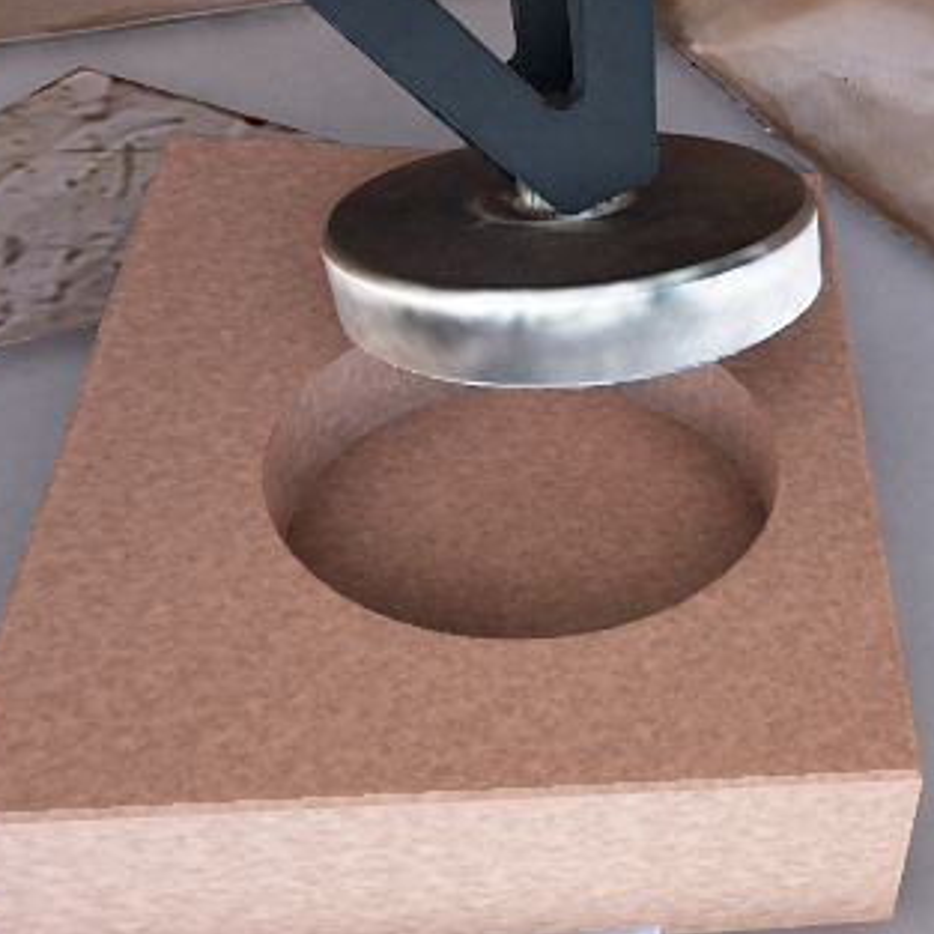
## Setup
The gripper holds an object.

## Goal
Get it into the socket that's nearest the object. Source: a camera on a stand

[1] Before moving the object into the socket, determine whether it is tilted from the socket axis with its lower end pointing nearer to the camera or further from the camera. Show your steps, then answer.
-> If it were straight, the object would be seen about 54° from end-on
It's seen about 68° from end-on
Its upper end leans 68 - 54 = 14° further from the camera, so its lower end points nearer to the camera
Answer: Nearer
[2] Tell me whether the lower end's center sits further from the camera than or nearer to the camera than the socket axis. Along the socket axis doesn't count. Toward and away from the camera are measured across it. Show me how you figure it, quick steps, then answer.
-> Lower end at (590, 290), socket at (533, 456)
Gap along the axis ≈ 11.5 mm
Pushed straight in, it lands at (592, 351)
Its miss has a component of 104.0 px further from the camera
Scale that way ≈ 4.39 px/mm
Offset = 104.0 / 4.39 = 23.7 mm
Answer: Further
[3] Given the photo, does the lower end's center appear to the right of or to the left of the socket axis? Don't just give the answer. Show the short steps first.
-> Lower end at (590, 290), socket at (533, 456)
Gap along the axis ≈ 11.5 mm
Pushed straight in, it lands at (592, 351)
Its miss has a component of 65.2 px to the right
Scale that way ≈ 7.04 px/mm
Offset = 65.2 / 7.04 = 9.3 mm
Answer: Right
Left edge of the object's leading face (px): (342, 313)
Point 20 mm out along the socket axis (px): (524, 345)
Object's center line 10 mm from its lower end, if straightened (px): (588, 234)
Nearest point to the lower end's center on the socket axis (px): (528, 394)
